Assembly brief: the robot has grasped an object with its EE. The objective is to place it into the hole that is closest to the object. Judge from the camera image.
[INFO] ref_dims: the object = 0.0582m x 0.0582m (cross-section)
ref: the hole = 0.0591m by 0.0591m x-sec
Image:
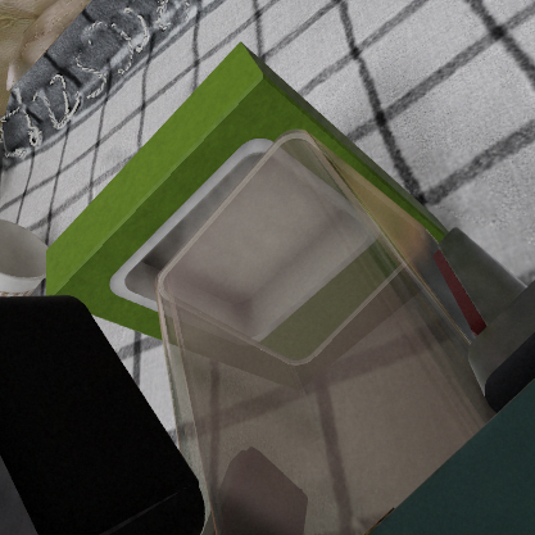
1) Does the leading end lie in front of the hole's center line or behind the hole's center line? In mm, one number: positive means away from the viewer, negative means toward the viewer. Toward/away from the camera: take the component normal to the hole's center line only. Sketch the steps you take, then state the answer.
Leading end at [297, 260], hole at [253, 257]
Gap along the axis ≈ 17.9 mm
Pushed straight in, it lands at [276, 219]
Its miss has a component of 25.2 px toward the viewer
Scale that way ≈ 2.29 px/mm
Offset = 25.2 / 2.29 = 11.0 mm
Answer: -11.0
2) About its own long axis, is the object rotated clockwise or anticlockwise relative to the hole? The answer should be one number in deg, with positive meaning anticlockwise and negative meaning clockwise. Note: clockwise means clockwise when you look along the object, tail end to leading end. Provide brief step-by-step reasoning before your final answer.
Across its leading end, its midline runs from [229, 332] to [370, 182]
Matched to the hole, that would run from [226, 331] to [372, 184]
So it's rolled about 2° anticlockwise
Answer: 2
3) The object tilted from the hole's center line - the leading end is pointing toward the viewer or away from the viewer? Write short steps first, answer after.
If it were straight, the object would be seen about 49° from end-on
It's seen about 38° from end-on
Its tail end leans 49 - 38 = 11° toward the viewer, so its leading end points away from the viewer
Answer: Away
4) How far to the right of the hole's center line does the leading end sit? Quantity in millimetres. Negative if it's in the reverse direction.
11.1
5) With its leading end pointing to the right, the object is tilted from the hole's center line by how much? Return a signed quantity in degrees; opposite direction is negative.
1
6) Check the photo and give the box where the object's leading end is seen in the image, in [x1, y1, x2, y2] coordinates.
[144, 118, 435, 370]
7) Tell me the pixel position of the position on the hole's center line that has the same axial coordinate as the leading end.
[271, 300]
